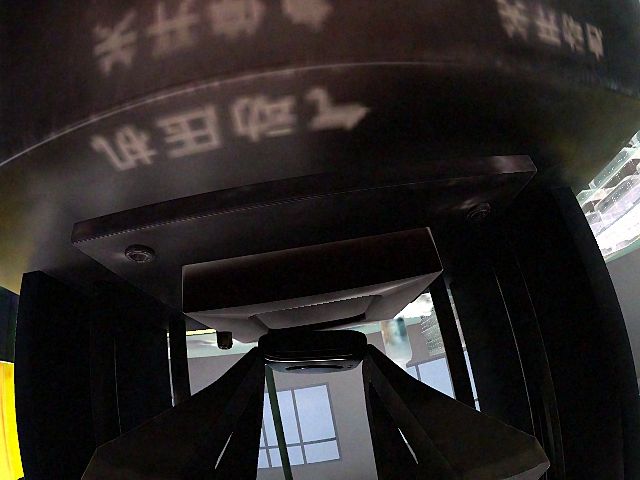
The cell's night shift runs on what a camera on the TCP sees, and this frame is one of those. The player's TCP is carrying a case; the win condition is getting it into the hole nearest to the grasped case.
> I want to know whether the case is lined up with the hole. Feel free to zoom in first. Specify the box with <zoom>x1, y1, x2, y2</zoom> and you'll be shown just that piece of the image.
<zoom>190, 170, 470, 450</zoom>
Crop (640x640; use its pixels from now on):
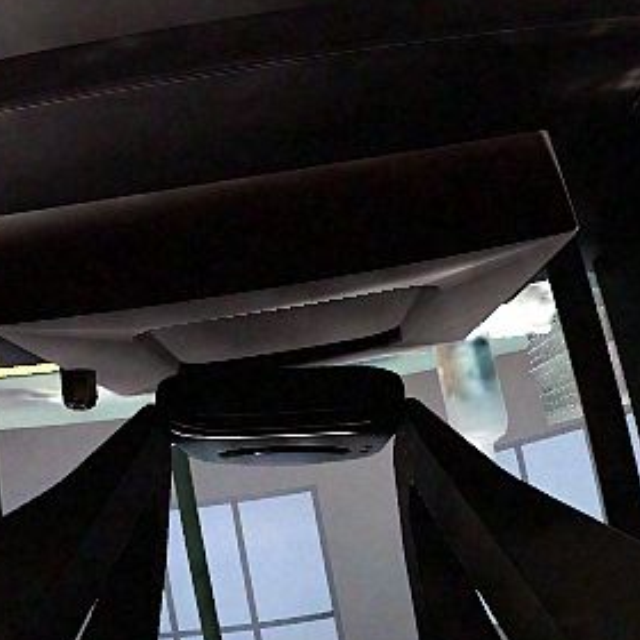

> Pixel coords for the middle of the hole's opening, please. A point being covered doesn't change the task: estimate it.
(291,342)

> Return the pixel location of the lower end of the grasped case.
(282,395)

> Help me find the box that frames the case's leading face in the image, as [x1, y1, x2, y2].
[146, 358, 409, 418]

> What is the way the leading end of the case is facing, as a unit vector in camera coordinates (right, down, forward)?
[-0.04, -0.86, 0.51]

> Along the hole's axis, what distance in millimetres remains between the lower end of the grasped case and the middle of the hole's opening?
9 mm

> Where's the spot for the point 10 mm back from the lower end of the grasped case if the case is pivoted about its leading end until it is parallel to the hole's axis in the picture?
(291,451)

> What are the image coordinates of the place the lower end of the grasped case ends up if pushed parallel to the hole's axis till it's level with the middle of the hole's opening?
(274,347)

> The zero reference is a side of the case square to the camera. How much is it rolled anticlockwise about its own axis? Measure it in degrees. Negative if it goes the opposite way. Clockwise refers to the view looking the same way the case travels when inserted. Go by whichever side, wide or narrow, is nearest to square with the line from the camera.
1.6

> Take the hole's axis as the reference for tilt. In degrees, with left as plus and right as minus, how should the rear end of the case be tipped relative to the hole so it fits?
-7.5°

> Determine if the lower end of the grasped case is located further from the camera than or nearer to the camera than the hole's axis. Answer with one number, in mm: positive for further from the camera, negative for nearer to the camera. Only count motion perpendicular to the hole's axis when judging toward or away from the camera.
3

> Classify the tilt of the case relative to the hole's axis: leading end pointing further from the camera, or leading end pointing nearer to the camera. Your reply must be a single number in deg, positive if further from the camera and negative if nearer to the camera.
5.2

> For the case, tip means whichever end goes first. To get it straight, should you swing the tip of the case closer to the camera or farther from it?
closer
